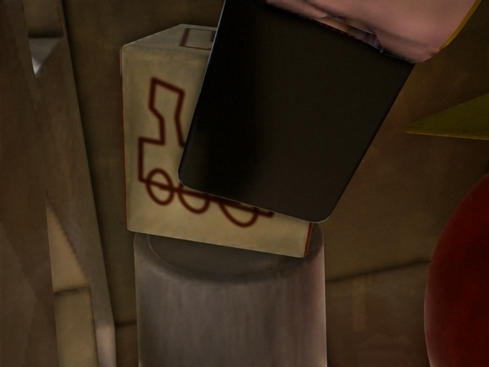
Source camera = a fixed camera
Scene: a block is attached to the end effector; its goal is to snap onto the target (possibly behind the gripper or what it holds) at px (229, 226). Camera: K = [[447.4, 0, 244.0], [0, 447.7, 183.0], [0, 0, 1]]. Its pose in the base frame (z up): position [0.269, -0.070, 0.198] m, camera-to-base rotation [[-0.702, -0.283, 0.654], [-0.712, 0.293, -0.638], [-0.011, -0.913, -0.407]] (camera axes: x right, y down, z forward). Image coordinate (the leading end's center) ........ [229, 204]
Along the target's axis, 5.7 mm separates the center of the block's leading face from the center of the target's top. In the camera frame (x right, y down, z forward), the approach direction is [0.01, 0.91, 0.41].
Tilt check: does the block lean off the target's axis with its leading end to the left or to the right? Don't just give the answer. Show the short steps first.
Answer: Leading end at [229, 204]
10 mm back along its center line: [233, 155]
If it were straight, that would be at [228, 155]
The difference has a component of 5.4 px to the right
At about 5.51 px/mm, that's 5.4 / 5.51 = 1.0 mm
Its tail end leans asin(1.0 / 10) = 6° that way, so its leading end points to the left
Answer: left

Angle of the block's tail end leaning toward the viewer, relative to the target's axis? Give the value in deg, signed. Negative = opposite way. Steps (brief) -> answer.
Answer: If it were straight, the block would be seen about 63° from end-on
It's seen about 61° from end-on
Its tail end leans 63 - 61 = 2° toward the viewer, so its leading end points away from the viewer
Answer: 2

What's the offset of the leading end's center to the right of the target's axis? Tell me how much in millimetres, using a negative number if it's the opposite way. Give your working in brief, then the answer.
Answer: Leading end at [229, 204], target at [229, 226]
Gap along the axis ≈ 5.7 mm
Pushed straight on, it lands at [230, 230]
Its miss has a component of 1.2 px to the right
Scale that way ≈ 5.06 px/mm
Offset = 1.2 / 5.06 = 0.2 mm
Answer: 0.2

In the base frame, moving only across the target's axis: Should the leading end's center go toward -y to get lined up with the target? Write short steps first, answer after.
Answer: Move to the right ≈ -0.2 mm, along [-0.67, -0.74, 0.00]
Move away from the viewer ≈ 1.5 mm, along [0.74, -0.67, 0.00]
y: -0.2 × -0.74 + 1.5 × -0.67 = -0.9 mm
Answer: yes

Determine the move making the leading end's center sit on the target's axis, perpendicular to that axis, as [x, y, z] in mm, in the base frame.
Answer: [1.3, -0.8, 0.0]

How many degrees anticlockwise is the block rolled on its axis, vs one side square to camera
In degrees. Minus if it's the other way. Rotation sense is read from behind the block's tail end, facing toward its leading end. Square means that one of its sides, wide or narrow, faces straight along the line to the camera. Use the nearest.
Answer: -8

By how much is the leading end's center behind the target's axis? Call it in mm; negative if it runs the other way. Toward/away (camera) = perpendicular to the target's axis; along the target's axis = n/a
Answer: -1.5

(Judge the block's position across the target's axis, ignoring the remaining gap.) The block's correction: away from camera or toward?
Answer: Away from the camera.

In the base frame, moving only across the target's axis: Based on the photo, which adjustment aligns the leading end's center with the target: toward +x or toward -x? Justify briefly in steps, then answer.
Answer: Move to the right ≈ -0.2 mm, along [-0.67, -0.74, 0.00]
Move away from the viewer ≈ 1.5 mm, along [0.74, -0.67, 0.00]
x: -0.2 × -0.67 + 1.5 × 0.74 = 1.2 mm
Answer: +x

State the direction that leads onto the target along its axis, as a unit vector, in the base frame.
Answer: [0.00, 0.00, -1.00]

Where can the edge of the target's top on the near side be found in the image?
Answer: [230, 283]

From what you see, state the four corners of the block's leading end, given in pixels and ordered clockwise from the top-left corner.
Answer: [174, 163], [309, 182], [307, 262], [123, 233]

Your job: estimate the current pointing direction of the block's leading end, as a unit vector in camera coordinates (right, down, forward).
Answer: [-0.09, 0.90, 0.44]

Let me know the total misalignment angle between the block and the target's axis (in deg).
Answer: 6
